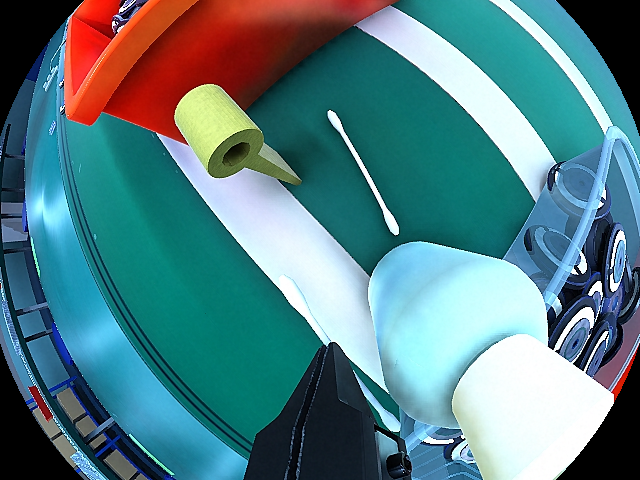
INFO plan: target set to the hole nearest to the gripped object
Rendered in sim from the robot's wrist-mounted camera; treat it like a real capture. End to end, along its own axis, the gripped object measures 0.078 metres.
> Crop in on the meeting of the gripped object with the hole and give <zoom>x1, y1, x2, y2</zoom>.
<zoom>100, 50, 430, 380</zoom>
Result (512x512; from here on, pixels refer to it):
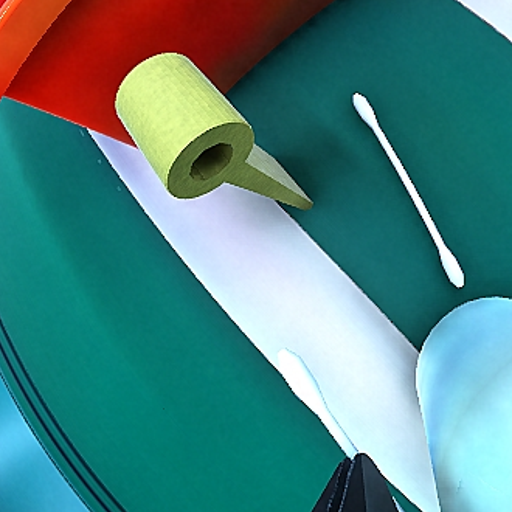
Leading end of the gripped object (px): x=281, y=350
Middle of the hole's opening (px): x=212, y=162
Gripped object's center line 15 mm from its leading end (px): x=323, y=412
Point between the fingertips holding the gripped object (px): x=361, y=453
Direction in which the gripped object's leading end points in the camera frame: [-0.55, -0.83, 0.04]
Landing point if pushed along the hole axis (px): x=187, y=226
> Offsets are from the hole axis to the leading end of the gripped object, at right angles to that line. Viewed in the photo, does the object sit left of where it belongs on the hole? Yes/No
Yes
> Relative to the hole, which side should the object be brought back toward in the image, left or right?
Right
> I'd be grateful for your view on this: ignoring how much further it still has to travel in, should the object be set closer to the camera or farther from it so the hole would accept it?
closer
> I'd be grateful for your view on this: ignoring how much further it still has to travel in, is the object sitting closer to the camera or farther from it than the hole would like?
farther
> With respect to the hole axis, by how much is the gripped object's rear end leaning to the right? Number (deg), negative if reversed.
-5.7
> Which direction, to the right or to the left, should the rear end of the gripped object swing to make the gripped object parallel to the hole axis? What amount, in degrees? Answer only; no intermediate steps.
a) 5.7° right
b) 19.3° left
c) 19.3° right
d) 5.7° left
a
